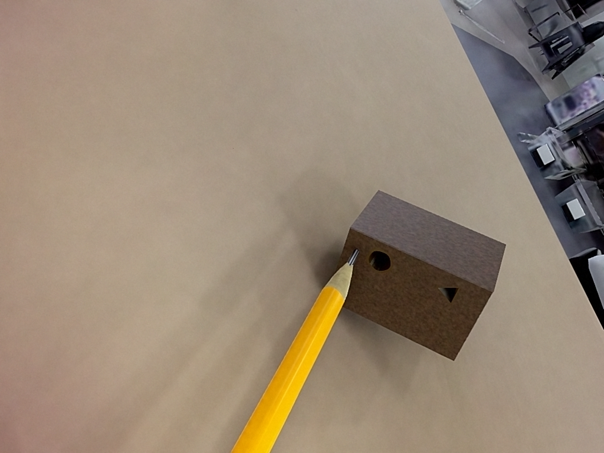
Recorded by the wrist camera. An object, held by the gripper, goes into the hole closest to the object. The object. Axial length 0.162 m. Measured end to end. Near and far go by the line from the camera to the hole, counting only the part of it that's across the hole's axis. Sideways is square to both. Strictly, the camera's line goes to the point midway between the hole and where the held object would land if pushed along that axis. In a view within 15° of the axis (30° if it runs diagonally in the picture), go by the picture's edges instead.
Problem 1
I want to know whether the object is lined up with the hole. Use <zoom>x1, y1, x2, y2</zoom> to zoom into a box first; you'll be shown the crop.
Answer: <zoom>300, 220, 400, 320</zoom>
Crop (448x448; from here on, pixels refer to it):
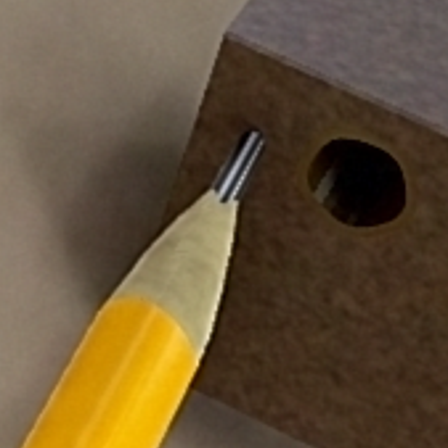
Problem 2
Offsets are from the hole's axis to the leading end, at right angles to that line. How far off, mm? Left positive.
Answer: 7.8 mm
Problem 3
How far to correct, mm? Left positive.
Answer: -7.8 mm
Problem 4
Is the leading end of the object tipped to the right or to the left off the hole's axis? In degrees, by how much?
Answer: Left, 4 deg
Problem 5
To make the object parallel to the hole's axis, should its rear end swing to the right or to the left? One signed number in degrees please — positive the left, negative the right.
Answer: +4
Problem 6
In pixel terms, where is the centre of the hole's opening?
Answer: (357, 183)
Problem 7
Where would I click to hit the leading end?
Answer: (256, 134)
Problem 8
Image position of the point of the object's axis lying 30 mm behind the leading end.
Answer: (122, 387)
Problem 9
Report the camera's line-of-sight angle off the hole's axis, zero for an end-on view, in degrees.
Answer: 36 deg
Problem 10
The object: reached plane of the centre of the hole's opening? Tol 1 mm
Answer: Yes
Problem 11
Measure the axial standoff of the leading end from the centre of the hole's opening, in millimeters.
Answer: 0.4 mm
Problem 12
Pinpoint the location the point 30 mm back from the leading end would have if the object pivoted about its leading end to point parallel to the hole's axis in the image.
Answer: (93, 370)
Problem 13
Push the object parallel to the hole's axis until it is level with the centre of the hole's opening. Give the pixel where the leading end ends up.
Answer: (258, 131)
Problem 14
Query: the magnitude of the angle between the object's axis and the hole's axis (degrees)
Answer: 4 deg
